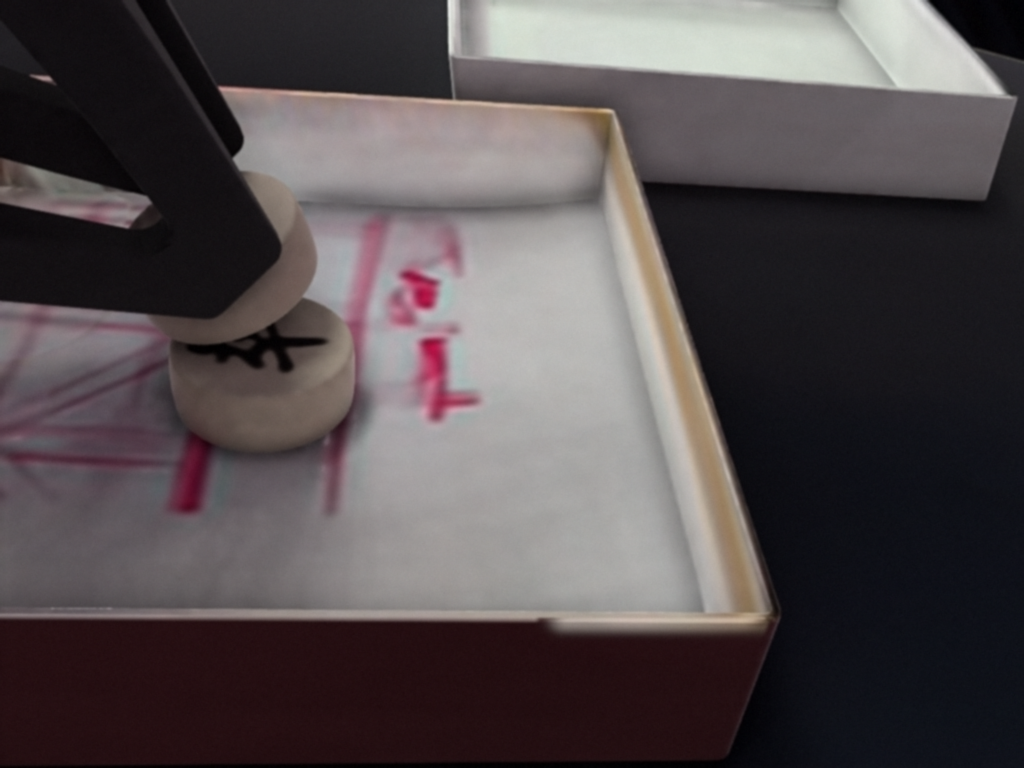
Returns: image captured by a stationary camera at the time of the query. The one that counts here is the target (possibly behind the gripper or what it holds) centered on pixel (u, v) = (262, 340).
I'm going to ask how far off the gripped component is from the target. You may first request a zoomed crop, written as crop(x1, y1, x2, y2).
crop(10, 170, 380, 540)
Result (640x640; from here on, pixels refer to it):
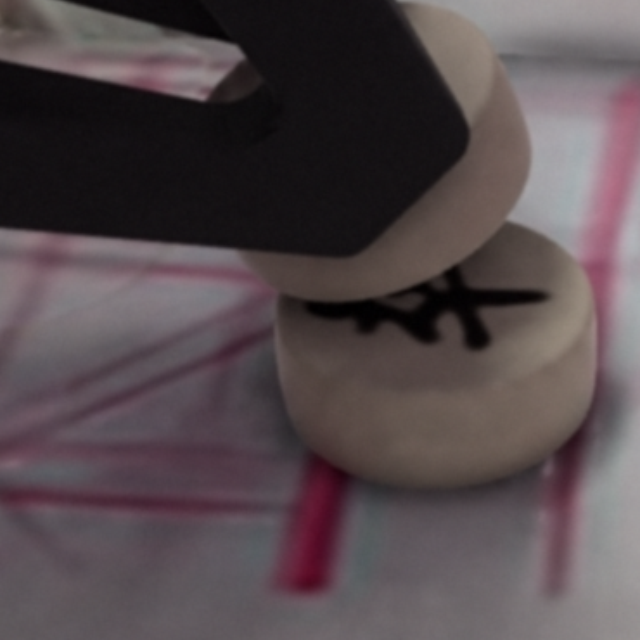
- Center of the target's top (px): (436, 295)
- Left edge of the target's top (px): (272, 304)
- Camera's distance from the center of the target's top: 16.4 cm
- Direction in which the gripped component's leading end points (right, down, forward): [0.18, 0.65, 0.74]
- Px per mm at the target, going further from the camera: 7.1
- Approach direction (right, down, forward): [-0.09, 0.78, 0.62]
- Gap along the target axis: 4.9 mm
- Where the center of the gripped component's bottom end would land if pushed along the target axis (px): (390, 239)

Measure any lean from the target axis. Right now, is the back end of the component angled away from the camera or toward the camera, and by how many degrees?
Toward the camera, 6 degrees

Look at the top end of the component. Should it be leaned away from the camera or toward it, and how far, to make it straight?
Away from the camera, 6 degrees

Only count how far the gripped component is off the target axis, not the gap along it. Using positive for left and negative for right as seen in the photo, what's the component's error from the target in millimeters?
+3.5 mm

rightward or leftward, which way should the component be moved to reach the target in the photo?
rightward

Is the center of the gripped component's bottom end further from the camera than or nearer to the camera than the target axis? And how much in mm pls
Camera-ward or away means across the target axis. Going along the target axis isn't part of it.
Further, 8.4 mm

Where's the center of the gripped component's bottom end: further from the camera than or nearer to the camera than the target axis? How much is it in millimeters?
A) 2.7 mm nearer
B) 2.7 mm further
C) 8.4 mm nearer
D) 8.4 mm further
D
